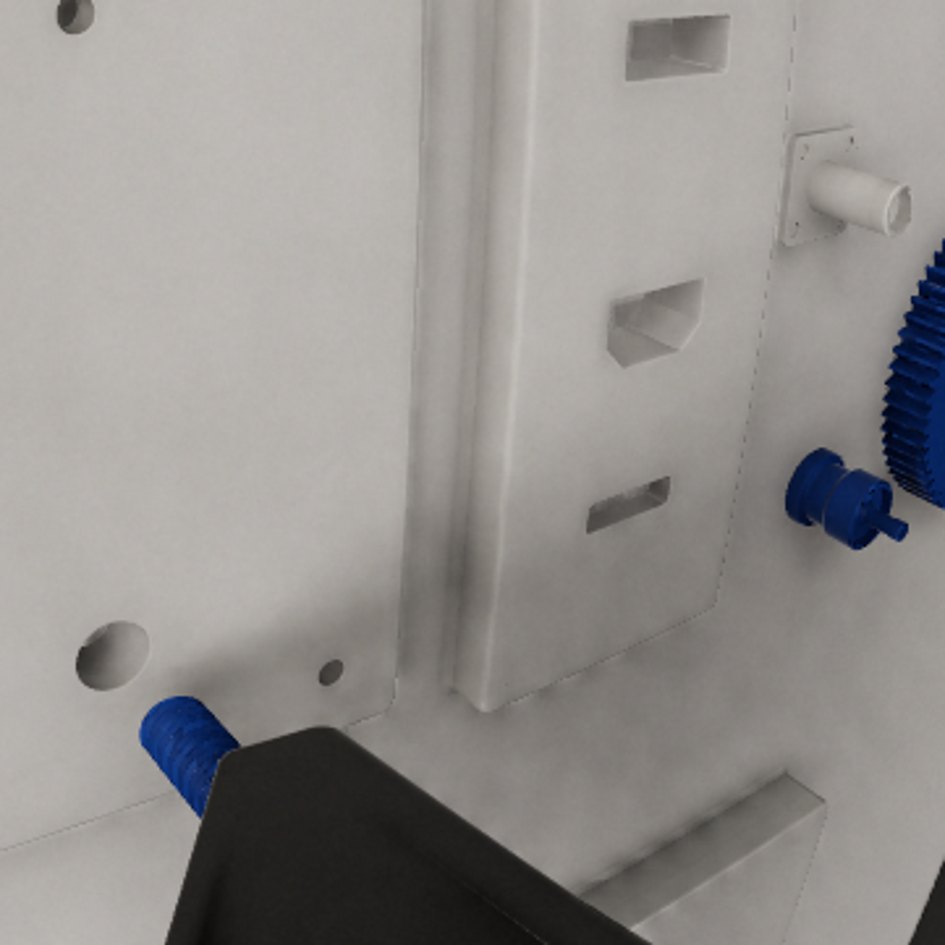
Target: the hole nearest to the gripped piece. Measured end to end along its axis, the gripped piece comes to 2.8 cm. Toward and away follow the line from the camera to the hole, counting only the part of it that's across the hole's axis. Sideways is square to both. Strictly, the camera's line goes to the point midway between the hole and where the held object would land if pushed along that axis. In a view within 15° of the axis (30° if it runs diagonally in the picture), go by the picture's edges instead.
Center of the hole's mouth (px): [114, 656]
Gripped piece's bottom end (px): [173, 725]
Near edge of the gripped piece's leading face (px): [154, 702]
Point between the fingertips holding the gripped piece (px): [318, 776]
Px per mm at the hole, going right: 9.0
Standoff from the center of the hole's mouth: 8.8 mm
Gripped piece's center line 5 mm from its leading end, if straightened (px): [195, 751]
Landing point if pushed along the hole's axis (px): [137, 683]
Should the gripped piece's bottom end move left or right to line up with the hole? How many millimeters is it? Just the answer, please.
Left, 0.1 mm
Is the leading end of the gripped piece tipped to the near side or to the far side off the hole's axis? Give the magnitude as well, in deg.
Far side, 7°
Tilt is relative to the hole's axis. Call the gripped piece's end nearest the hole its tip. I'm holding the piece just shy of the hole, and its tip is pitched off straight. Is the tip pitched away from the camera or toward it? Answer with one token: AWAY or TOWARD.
AWAY
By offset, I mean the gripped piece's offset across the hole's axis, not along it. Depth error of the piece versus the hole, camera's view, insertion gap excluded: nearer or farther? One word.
farther
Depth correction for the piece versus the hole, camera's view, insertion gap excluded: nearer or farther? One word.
nearer
